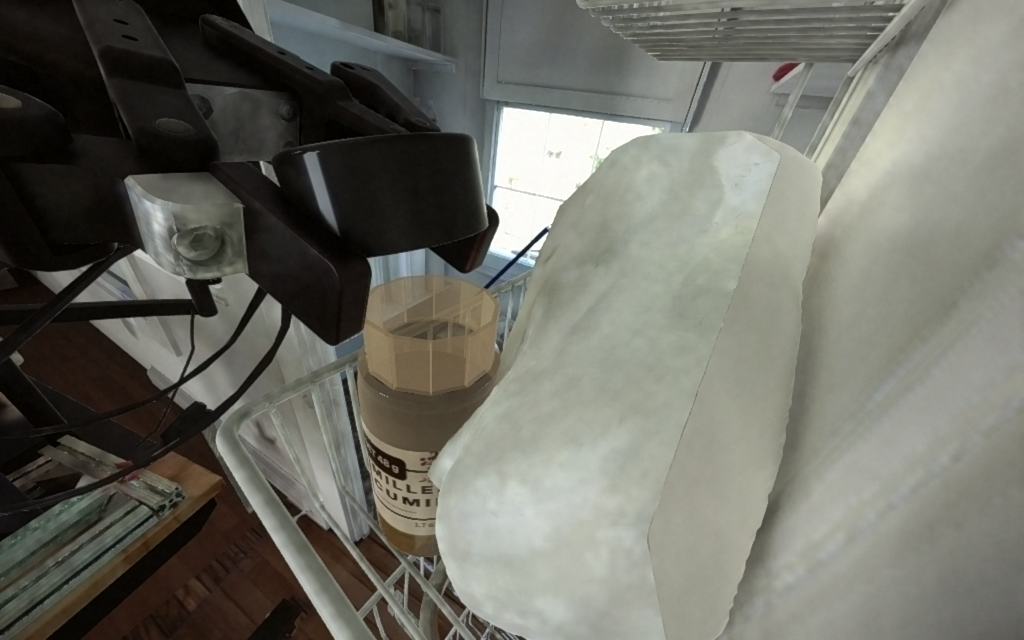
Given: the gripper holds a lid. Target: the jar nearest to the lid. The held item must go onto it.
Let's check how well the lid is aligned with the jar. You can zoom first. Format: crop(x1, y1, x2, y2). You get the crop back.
crop(230, 100, 570, 440)
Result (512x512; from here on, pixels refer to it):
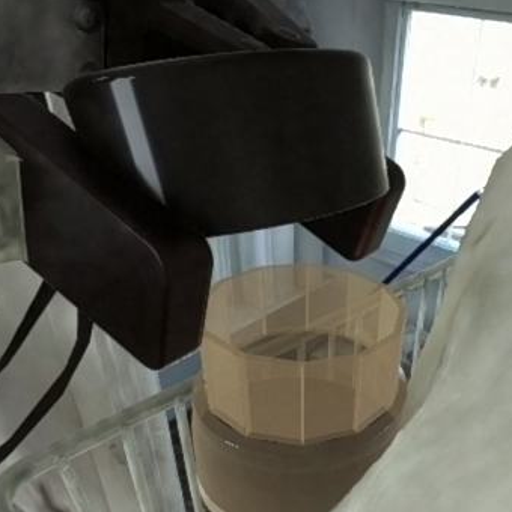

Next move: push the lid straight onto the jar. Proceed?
No. Tilt the lid's top 12° right and 11° toward the camera, pivoting on its lower end. Move the lid 7.0 mm right and 3.5 mm toward the camera. Then slide it straight on.

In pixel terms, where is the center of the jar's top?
[304, 305]

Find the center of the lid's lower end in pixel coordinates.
[260, 206]

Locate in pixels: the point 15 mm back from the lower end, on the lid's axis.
[235, 109]

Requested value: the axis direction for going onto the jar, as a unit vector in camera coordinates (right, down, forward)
[-0.13, 0.84, 0.53]

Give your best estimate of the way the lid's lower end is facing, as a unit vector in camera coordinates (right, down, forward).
[0.12, 0.90, 0.41]

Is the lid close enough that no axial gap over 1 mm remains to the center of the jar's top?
No

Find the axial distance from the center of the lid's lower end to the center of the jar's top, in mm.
17.3

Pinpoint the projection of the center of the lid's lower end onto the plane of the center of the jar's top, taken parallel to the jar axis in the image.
[264, 296]
